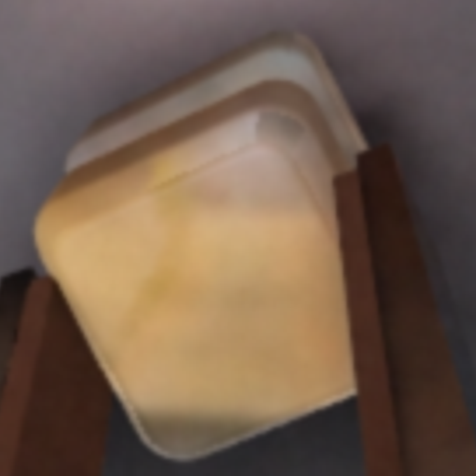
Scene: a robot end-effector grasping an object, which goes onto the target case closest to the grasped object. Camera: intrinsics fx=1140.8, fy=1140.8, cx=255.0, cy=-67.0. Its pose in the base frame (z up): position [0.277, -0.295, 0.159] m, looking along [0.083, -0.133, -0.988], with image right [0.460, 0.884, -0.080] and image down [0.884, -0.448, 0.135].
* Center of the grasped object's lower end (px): [234, 248]
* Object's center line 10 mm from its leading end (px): [223, 289]
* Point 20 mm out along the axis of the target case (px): [214, 310]
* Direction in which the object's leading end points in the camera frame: [0.10, -0.16, 0.98]
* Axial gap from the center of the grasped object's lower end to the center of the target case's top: 1 mm
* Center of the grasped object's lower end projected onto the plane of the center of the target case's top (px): [235, 245]
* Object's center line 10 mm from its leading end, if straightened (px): [225, 286]

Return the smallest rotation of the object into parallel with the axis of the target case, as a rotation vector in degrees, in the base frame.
[-2, -1, 0]

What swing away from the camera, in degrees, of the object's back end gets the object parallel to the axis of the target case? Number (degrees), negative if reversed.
-2

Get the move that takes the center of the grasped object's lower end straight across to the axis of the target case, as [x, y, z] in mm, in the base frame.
[-1.6, 0.7, 0.0]

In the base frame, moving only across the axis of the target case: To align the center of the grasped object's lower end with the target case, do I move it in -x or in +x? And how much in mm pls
-x, 2 mm

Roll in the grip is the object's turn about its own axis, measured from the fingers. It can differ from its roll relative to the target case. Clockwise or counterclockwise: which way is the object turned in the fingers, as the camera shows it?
counterclockwise

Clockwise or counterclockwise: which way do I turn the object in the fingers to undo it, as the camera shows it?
clockwise

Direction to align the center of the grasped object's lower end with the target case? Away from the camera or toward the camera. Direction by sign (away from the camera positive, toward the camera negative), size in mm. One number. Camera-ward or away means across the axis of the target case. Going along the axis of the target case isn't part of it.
-2
